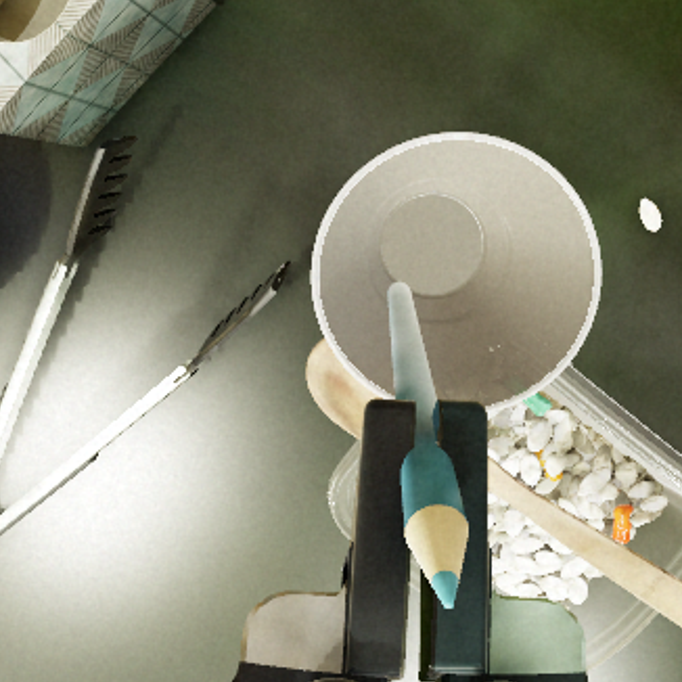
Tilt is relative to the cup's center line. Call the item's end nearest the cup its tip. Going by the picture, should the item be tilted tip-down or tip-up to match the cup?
tip-down
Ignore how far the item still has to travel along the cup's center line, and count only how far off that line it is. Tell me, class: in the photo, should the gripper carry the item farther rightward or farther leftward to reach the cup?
It should carry it farther rightward.
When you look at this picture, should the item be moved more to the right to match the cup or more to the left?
right
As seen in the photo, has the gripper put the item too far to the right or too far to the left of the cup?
It has put it too far to the left.
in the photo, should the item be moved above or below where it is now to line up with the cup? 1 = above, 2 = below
1
